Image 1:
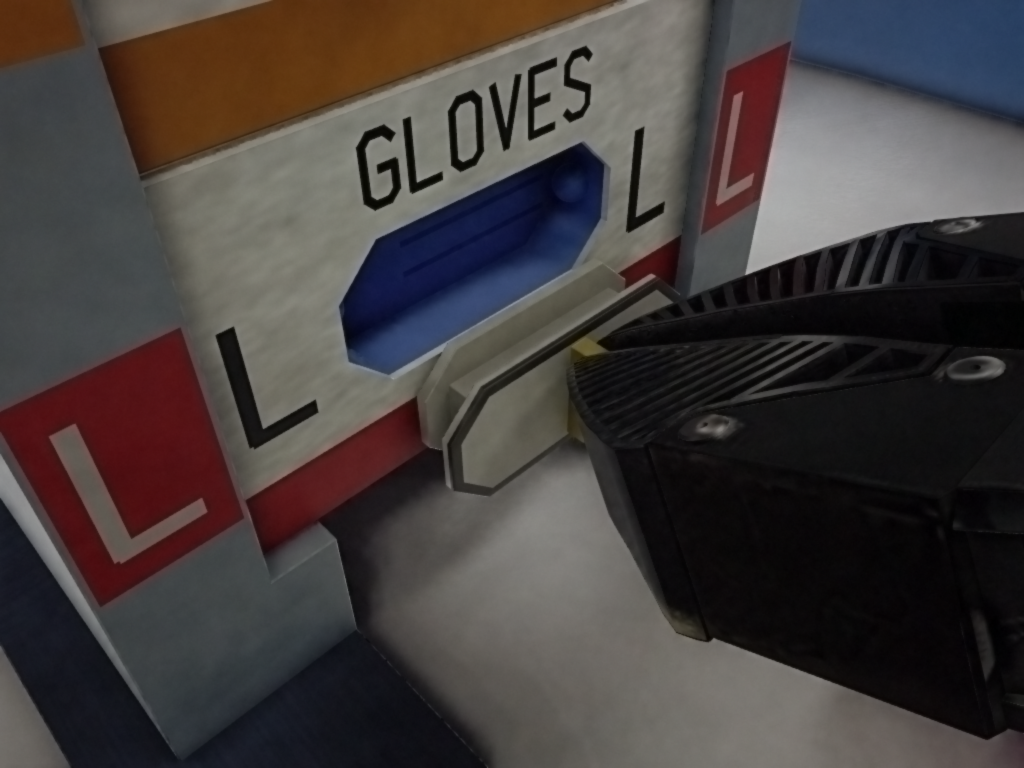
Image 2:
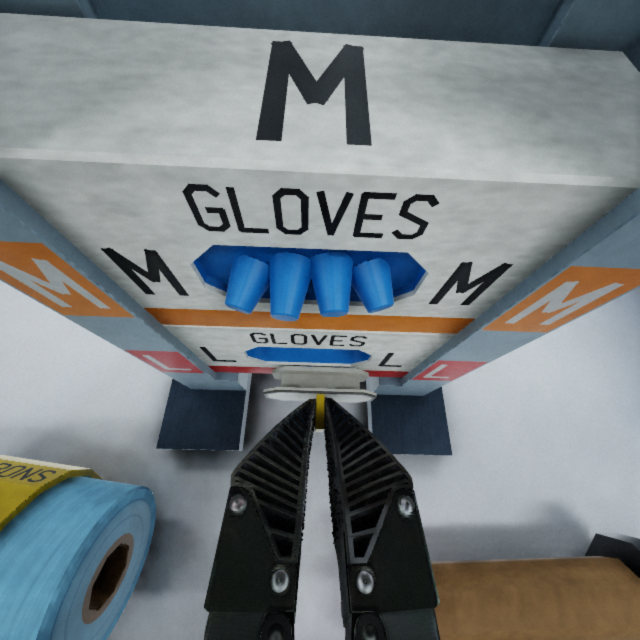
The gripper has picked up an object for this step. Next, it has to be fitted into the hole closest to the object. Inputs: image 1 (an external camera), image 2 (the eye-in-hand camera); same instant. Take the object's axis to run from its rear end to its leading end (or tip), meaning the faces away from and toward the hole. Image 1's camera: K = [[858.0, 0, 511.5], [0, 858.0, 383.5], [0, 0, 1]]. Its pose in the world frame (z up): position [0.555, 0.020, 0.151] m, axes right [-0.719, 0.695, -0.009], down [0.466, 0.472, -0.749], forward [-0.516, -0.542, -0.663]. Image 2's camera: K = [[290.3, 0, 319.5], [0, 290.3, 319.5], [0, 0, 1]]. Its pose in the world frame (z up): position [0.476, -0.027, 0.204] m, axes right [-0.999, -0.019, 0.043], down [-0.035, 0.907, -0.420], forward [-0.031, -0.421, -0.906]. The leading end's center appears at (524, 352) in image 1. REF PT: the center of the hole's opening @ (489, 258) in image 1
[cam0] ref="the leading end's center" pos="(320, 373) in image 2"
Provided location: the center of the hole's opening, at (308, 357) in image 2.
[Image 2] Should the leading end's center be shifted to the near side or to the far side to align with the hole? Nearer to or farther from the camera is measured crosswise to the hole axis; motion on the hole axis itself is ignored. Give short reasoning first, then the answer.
Image 2: leading end at (320, 373), hole at (308, 357)
Image 1: leading end at (524, 352), hole at (489, 258)
Let g be the gap along the axis, d the offset away from image 2's camera, and s the offset to the right in image 2
s ≈ 6.2 mm
In image 2 it looks 8.1 mm out along the axis: 0.95 g + 0.3 d - 0.01 s = 8.1
In image 1 it looks 11.7 mm across the axis (down is positive): 0.7 d - 0.71 s = 11.7
Solving: g = 1.3 mm, d = 23.0 mm
=> near side
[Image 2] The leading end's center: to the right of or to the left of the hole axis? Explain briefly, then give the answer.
Leading end at (320, 373), hole at (308, 357)
Gap along the axis ≈ 1.3 mm
Pushed straight in, it lands at (320, 370)
Its miss has a component of 12.4 px right
Scale that way ≈ 1.99 px/mm
Offset = 12.4 / 1.99 = 6.2 mm
=> right
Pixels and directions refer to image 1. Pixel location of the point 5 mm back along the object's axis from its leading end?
(544, 365)
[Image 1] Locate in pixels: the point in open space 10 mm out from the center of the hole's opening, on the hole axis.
(533, 283)
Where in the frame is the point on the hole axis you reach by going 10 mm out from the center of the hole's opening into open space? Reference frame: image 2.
(307, 378)
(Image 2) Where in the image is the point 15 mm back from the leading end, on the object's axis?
(319, 401)
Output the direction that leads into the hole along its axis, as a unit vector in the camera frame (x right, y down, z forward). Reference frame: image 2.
[0.02, -0.91, 0.42]
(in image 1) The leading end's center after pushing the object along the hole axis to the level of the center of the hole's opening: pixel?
(519, 349)
